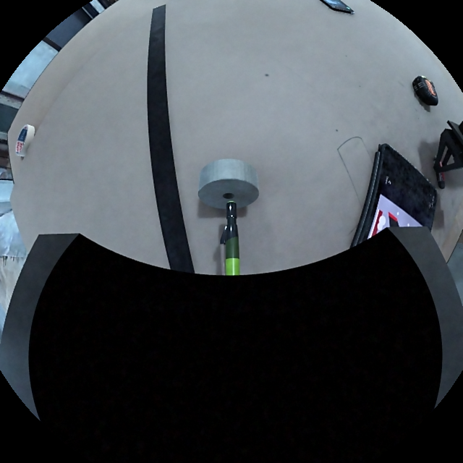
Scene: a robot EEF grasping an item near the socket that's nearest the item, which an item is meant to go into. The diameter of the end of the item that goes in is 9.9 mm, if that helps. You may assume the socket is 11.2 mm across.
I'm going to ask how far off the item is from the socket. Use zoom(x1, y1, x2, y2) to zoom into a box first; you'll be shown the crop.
zoom(180, 160, 280, 260)
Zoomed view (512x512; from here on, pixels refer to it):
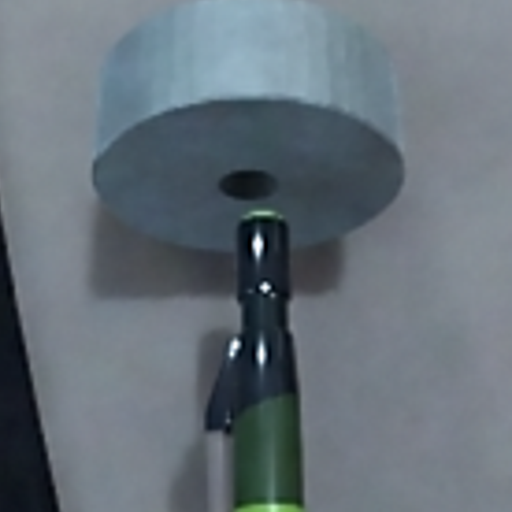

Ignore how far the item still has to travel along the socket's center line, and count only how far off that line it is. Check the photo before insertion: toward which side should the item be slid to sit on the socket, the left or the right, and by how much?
The left, 2.3 mm

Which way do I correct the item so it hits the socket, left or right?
left
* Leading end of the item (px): (262, 218)
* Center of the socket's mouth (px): (248, 185)
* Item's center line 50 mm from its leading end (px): (268, 498)
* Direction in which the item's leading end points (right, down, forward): [-0.02, -0.95, 0.32]
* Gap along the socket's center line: 0.0069 m
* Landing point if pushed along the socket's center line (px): (261, 185)
